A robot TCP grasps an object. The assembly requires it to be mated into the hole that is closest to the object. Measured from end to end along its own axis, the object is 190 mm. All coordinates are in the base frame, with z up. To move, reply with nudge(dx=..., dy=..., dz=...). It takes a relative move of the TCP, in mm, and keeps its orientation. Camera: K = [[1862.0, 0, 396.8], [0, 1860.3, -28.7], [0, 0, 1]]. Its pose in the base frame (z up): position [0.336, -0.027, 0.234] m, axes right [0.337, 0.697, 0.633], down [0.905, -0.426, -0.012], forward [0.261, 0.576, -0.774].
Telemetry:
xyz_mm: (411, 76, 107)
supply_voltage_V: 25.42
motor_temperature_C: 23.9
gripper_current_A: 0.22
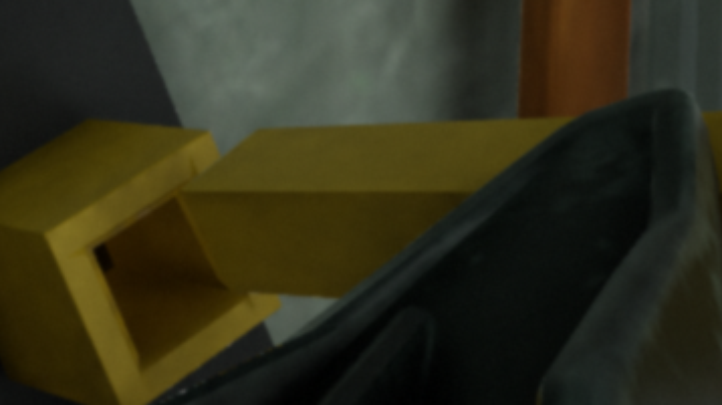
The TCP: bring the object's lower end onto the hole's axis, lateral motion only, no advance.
nudge(dx=8, dy=-5, dz=0)
